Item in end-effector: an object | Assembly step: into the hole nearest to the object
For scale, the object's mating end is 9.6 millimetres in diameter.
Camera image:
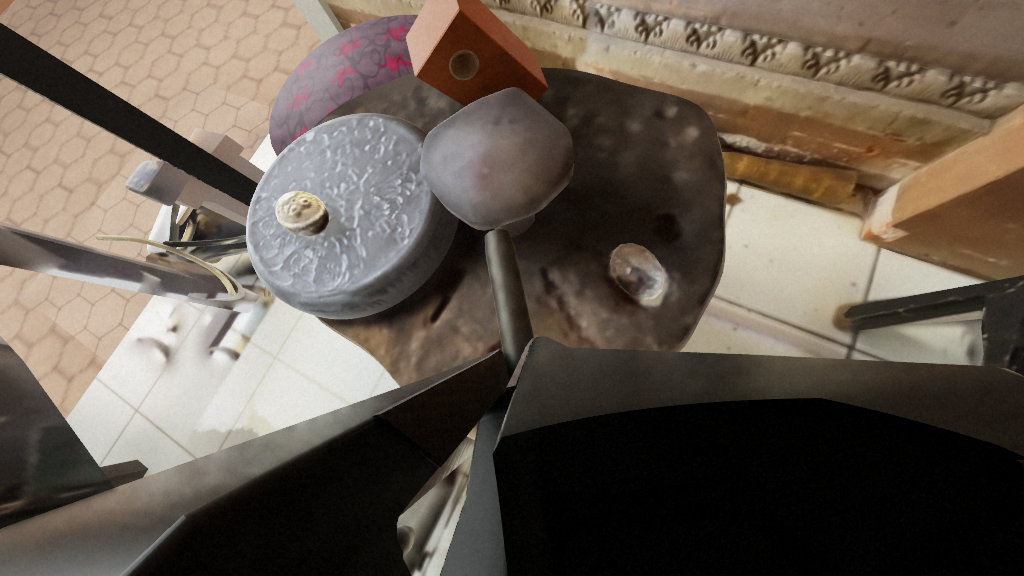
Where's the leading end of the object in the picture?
(497, 235)
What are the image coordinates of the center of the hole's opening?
(464, 65)
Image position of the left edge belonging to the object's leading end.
(484, 238)
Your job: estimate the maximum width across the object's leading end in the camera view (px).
26 px
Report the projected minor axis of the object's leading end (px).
13 px
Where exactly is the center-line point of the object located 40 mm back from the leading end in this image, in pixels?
(520, 356)
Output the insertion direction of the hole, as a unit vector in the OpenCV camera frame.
[-0.26, -0.92, 0.29]
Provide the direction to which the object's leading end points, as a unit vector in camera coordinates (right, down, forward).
[-0.19, -0.92, 0.34]
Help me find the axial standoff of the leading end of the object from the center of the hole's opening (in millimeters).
76.7 mm
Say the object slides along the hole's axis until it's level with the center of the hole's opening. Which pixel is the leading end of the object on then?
(449, 70)
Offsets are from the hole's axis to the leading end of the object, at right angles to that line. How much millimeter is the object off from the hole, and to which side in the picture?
6.2 mm to the left
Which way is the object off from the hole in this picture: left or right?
left
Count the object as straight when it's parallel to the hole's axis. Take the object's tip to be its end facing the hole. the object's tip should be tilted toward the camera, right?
yes
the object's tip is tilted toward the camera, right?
no
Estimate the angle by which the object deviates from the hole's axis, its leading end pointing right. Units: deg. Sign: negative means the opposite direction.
4
